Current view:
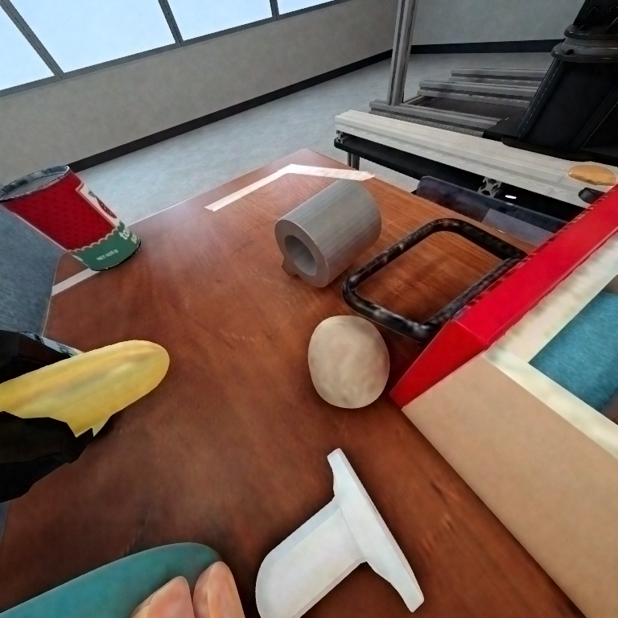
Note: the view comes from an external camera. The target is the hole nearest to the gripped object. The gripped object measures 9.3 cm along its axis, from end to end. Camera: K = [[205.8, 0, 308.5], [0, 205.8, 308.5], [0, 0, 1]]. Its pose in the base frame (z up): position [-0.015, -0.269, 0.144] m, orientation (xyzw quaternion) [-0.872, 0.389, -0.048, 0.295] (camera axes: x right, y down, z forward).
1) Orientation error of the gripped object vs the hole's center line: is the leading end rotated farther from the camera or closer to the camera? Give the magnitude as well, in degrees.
15° farther
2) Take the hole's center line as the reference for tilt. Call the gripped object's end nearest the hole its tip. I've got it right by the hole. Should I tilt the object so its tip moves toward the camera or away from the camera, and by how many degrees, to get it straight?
Tip toward the camera, 15°
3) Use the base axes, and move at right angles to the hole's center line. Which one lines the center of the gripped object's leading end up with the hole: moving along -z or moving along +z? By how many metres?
0.0028 m -z
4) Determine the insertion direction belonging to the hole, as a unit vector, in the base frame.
[1.00, -0.02, 0.00]
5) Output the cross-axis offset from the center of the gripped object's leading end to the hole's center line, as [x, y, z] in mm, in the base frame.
[0.0, -0.8, -2.8]
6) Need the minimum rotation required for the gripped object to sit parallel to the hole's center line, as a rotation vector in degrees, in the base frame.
[-1, -21, 2]
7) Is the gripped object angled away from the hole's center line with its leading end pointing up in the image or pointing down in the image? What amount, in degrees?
16° down
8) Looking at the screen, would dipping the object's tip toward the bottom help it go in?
No
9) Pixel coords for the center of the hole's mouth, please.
(300, 256)
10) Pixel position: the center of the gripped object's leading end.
(167, 353)
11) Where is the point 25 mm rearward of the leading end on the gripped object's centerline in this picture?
(107, 379)
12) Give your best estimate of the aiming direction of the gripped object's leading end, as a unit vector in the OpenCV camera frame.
[0.73, -0.38, 0.57]
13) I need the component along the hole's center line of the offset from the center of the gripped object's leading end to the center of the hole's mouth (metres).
0.0969
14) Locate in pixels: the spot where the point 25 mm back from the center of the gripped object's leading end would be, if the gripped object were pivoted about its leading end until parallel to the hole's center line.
(121, 388)
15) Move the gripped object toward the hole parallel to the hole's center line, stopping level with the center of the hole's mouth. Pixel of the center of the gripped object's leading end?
(298, 253)
